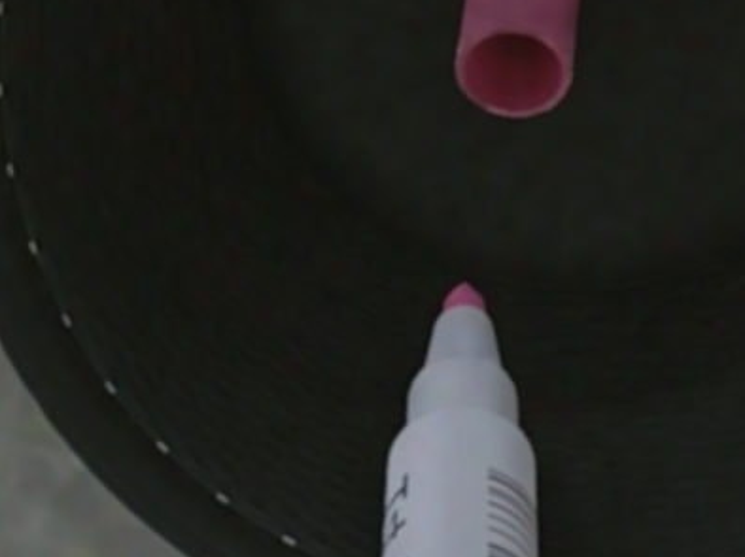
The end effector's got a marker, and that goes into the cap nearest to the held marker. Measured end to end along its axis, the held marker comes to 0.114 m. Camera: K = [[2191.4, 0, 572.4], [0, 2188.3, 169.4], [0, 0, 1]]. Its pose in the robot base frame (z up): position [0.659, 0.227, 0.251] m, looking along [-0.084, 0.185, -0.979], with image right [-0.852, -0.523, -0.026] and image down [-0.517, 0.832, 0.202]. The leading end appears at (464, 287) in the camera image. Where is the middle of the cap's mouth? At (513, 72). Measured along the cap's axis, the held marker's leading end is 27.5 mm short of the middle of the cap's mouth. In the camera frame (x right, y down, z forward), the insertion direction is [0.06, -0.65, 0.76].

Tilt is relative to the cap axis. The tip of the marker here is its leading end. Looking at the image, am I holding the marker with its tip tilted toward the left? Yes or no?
Yes
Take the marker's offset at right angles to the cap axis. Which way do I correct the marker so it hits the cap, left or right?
right
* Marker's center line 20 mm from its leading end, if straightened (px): (440, 466)
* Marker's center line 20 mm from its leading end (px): (462, 430)
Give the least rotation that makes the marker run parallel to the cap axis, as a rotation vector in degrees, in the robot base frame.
[-12, -1, -2]
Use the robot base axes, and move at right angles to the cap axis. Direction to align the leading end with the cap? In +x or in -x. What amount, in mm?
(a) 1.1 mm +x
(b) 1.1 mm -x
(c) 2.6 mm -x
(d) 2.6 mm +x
b
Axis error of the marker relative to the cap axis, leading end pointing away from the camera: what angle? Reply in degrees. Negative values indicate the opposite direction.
11
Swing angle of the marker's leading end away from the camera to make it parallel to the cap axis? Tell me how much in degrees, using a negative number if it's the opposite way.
-11
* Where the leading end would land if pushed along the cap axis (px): (492, 84)
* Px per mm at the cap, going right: 10.8
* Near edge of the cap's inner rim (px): (518, 32)
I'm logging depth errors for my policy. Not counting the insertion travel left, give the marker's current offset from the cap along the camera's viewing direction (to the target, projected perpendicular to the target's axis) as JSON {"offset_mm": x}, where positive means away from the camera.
{"offset_mm": 1.7}
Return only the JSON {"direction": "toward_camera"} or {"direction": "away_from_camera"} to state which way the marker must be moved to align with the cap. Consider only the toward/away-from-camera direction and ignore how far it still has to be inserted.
{"direction": "toward_camera"}
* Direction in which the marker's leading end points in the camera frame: [-0.03, -0.50, 0.87]
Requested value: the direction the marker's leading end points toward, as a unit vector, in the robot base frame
[0.21, -0.24, -0.95]
